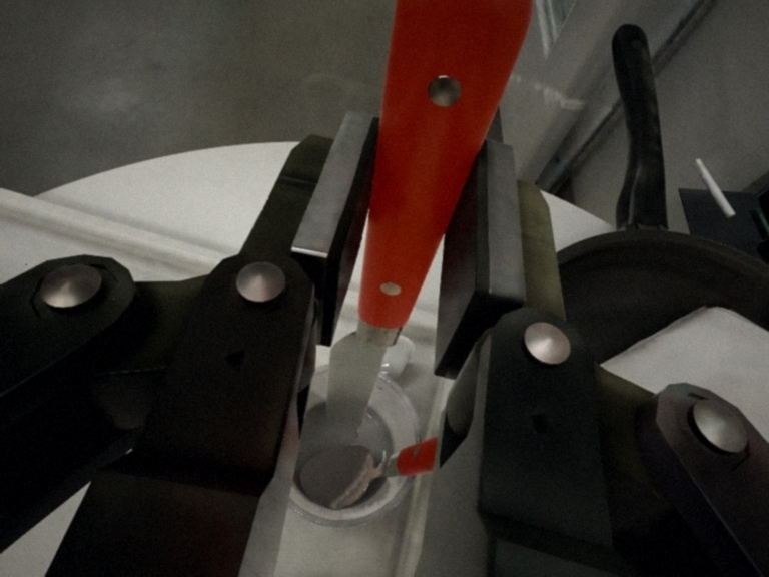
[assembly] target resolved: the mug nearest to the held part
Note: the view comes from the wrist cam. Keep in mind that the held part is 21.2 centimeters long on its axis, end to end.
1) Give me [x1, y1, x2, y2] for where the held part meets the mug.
[200, 307, 470, 577]
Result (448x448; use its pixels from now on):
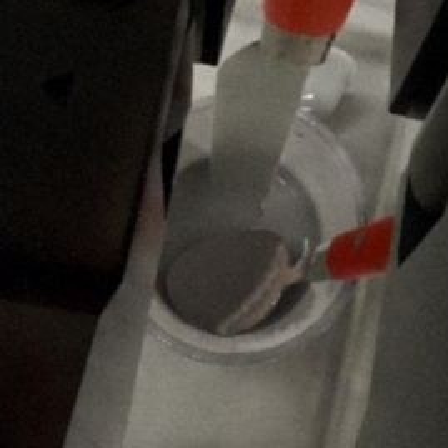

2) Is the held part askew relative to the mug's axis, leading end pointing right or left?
Left

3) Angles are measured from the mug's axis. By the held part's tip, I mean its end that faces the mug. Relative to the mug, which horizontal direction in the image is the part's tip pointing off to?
Left

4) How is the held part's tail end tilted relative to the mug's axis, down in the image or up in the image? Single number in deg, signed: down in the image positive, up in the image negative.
-10
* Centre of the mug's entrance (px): [239, 220]
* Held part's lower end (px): [242, 214]
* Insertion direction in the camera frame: [-0.10, 0.39, 0.92]
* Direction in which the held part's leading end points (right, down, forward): [-0.14, 0.53, 0.83]
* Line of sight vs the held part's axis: 16°
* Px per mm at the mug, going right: 3.2
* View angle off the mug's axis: 5°

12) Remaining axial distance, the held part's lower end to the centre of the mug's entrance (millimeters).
Unclear when looking along the axis: roughly 0 to 23 mm. A side view would settle it.
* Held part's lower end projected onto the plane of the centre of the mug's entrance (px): [241, 218]
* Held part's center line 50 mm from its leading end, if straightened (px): [248, 192]
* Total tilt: 10°
